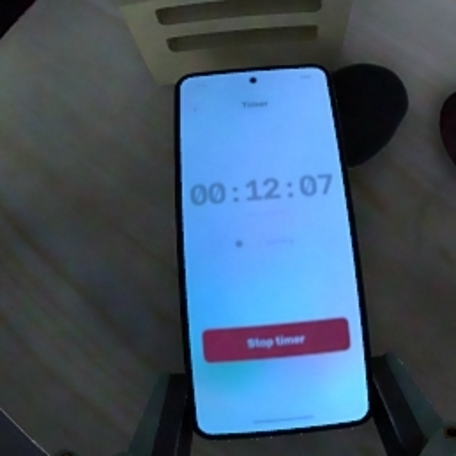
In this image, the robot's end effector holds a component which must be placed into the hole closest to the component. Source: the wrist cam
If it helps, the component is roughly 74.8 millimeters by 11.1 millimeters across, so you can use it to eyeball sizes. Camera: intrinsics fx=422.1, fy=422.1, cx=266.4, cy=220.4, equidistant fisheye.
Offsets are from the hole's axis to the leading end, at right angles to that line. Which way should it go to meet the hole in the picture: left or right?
Left
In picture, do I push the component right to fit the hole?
No
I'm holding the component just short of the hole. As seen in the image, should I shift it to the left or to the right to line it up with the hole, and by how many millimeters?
To the left, 3.6 mm
